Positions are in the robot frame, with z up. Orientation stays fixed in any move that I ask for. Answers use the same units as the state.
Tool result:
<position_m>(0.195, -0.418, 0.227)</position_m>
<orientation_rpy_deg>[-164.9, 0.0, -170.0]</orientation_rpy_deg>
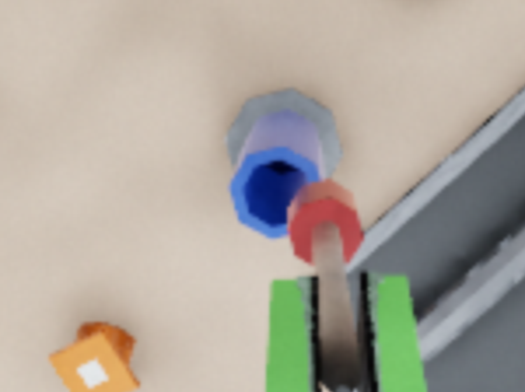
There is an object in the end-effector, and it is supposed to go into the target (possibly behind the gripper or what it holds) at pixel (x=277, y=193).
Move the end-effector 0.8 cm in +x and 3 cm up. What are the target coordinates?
(0.203, -0.418, 0.257)
